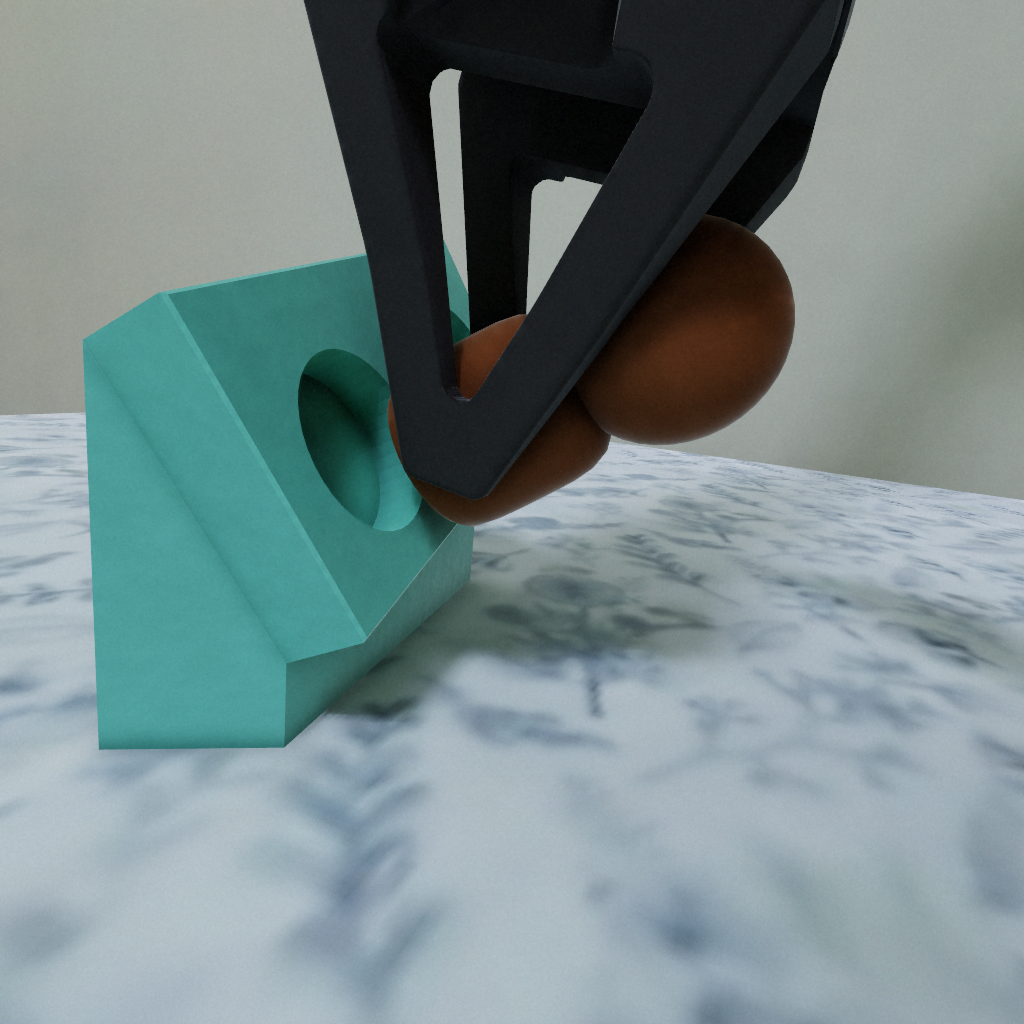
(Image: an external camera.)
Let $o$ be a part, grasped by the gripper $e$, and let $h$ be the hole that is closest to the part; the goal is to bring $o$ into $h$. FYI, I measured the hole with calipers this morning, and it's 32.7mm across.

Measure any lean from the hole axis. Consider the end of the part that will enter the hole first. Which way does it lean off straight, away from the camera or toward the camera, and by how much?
Toward the camera, 3°

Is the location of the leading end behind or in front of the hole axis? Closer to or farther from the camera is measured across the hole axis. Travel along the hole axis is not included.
behind

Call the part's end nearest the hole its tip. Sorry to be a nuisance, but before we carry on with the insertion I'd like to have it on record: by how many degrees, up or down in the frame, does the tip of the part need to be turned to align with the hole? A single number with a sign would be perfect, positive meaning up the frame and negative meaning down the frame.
+5°

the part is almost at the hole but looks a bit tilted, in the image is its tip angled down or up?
its tip is angled down.

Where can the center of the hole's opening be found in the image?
(367, 439)

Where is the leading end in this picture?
(435, 454)

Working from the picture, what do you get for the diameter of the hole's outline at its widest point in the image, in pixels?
194 px

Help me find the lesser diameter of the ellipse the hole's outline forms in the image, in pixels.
105 px

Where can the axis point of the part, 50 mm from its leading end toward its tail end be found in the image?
(683, 327)

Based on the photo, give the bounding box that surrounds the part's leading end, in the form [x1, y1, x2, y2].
[383, 381, 479, 528]

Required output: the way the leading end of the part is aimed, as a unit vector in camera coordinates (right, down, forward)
[-0.85, 0.38, 0.36]

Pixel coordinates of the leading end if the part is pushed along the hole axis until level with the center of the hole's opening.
(418, 460)

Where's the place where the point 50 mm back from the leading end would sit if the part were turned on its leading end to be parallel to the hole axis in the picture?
(693, 355)
